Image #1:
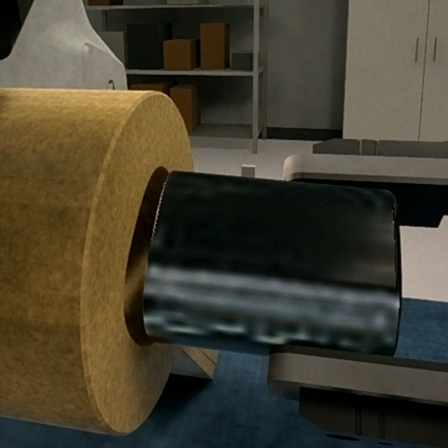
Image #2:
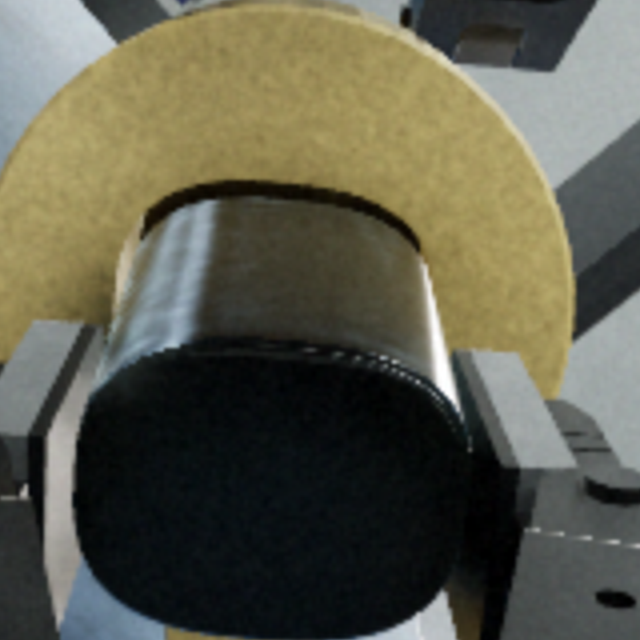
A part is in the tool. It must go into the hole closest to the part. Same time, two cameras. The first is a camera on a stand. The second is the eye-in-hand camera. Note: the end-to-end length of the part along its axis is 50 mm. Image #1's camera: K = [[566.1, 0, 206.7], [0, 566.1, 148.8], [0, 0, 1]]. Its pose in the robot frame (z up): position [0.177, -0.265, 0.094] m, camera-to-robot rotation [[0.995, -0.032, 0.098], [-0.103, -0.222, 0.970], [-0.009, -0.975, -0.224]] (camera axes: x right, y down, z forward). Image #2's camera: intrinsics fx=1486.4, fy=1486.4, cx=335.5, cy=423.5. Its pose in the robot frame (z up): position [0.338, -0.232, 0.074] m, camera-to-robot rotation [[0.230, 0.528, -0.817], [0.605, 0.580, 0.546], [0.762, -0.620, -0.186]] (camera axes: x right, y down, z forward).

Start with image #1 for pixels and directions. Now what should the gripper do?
Tilt the part's back end 5° toward the viewer, pivoting on its leading end. Then push it straight in.
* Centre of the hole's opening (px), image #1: (155, 255)
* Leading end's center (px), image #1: (164, 254)
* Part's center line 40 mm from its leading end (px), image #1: (342, 273)
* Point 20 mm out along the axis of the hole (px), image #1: (241, 263)
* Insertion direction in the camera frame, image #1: [-0.97, -0.04, 0.23]
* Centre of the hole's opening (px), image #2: (274, 317)
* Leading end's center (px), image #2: (278, 323)
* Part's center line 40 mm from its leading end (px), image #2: (273, 459)
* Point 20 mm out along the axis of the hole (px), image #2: (270, 360)
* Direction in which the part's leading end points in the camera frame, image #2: [-0.03, -0.40, 0.92]
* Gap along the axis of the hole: 1.9 mm
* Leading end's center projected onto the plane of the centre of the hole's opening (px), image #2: (278, 320)
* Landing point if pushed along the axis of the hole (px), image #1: (156, 253)
